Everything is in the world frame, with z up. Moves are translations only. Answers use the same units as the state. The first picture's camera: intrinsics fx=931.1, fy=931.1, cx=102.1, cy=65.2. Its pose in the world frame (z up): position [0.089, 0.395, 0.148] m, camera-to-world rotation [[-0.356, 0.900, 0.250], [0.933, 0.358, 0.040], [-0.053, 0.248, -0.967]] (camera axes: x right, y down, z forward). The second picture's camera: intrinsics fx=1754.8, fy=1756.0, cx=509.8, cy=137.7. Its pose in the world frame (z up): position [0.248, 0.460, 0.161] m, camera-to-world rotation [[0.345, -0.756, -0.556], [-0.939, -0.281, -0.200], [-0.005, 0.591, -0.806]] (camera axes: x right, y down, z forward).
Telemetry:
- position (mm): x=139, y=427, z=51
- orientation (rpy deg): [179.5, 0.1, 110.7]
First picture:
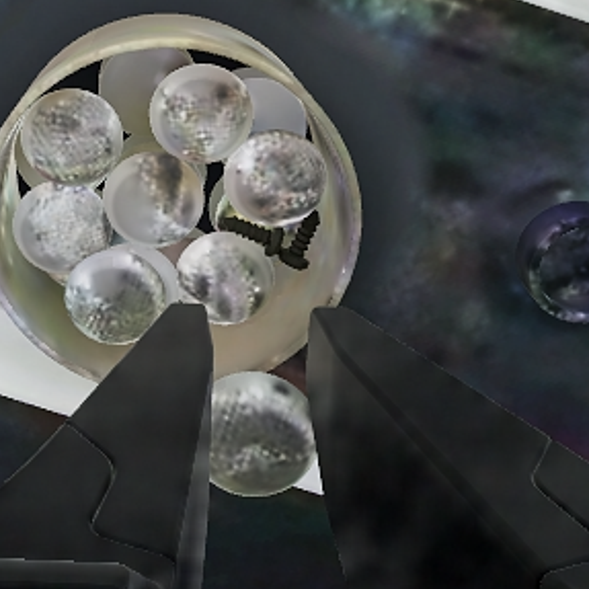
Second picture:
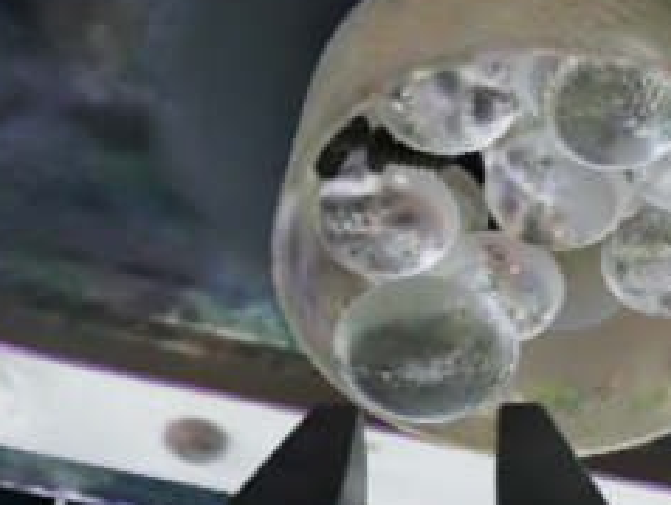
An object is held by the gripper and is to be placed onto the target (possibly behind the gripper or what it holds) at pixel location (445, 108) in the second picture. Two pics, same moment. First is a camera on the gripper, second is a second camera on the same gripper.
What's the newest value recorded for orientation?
[179.5, 0.1, 110.7]
